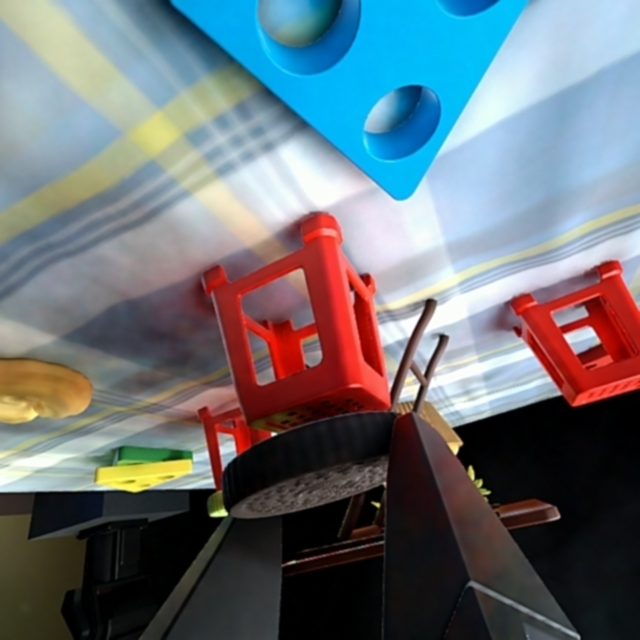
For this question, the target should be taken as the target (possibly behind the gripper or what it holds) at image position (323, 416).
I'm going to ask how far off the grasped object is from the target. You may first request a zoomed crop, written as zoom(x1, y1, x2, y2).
zoom(120, 320, 430, 630)
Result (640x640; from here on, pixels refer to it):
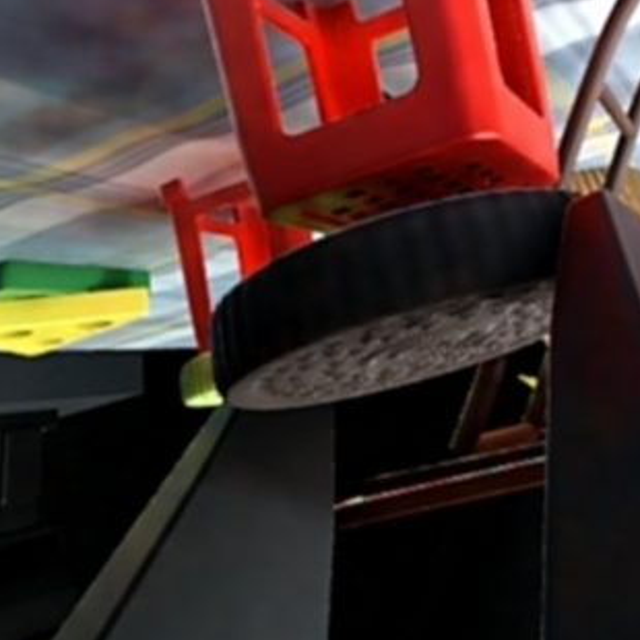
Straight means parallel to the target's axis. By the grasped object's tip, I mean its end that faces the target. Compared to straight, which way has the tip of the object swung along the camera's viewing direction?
Away from the camera
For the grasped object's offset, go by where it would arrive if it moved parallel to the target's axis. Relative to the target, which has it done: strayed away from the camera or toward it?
away
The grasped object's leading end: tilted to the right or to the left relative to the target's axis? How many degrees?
Left, 3°
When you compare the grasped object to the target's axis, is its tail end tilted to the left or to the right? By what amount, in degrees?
Right, 3°
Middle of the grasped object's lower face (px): (413, 269)
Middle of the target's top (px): (420, 200)
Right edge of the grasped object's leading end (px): (606, 215)
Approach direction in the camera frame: [-0.20, -0.85, 0.49]
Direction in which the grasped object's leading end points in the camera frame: [-0.25, -0.80, 0.54]
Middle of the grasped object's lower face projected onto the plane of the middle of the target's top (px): (402, 210)
